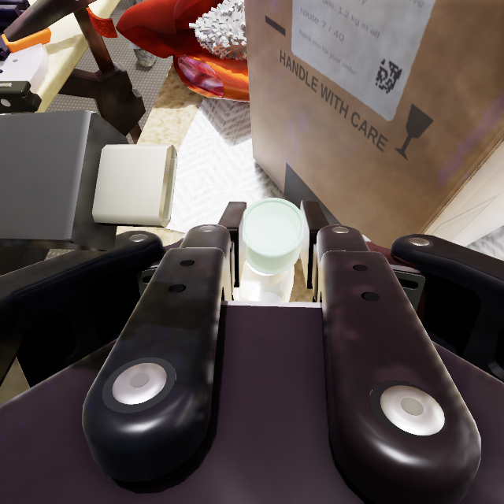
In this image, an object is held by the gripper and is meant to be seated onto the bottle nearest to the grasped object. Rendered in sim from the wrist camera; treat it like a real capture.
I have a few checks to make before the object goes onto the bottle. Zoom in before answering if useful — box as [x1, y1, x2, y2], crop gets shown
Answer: [240, 190, 340, 290]
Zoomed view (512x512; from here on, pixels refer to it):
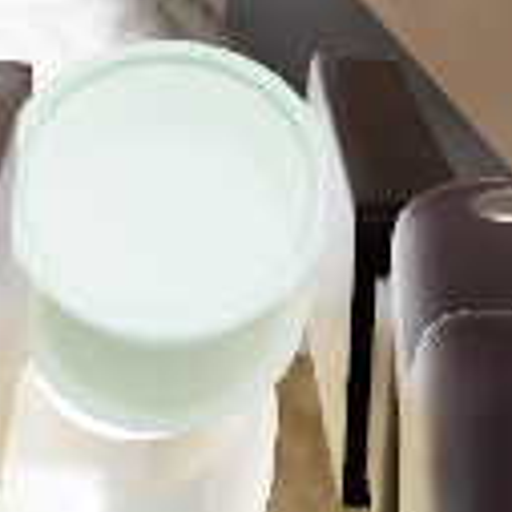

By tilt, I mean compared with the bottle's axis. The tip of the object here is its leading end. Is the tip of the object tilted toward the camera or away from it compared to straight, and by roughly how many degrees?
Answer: Away from the camera, 4°

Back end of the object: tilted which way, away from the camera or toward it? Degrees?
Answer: Toward the camera, 4°

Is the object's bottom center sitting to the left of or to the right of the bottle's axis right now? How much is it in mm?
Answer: Right, 2.0 mm

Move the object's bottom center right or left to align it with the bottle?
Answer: Left

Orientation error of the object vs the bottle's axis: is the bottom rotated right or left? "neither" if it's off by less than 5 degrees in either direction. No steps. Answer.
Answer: neither

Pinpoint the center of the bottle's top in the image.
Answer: (136, 342)

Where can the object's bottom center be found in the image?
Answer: (160, 298)

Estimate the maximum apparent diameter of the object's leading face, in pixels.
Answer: 290 px

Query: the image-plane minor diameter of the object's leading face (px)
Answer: 262 px

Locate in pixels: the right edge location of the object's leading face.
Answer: (306, 303)

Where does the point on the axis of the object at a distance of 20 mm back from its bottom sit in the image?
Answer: (165, 184)

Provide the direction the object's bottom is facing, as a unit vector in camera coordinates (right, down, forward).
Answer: [0.04, 0.40, 0.92]

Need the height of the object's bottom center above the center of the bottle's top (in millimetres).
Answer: 8.0 mm

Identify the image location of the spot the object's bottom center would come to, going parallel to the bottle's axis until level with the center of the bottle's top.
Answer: (158, 340)

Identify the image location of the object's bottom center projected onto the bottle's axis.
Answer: (136, 300)

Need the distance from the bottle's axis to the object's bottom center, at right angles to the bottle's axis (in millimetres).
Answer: 2.0 mm

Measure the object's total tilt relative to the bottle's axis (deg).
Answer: 4 degrees
